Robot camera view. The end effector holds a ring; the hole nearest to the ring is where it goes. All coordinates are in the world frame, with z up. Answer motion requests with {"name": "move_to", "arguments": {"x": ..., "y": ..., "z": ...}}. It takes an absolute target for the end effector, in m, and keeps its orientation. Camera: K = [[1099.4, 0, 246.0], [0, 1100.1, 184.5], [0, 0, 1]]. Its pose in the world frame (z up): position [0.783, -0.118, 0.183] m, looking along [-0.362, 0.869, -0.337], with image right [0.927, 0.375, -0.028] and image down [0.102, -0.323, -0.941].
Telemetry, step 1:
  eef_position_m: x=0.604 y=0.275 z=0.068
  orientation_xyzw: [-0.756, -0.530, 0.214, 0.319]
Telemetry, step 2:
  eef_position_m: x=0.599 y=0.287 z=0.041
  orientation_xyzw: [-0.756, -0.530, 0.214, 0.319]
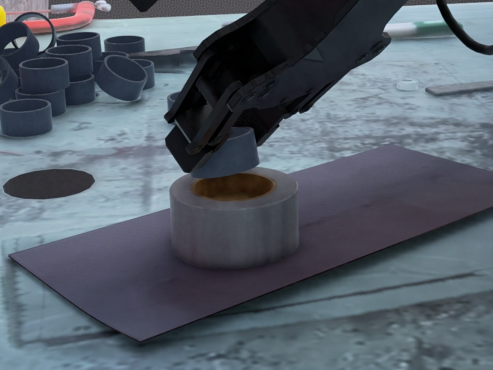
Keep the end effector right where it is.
{"name": "move_to", "arguments": {"x": 0.599, "y": 0.287, "z": 0.041}}
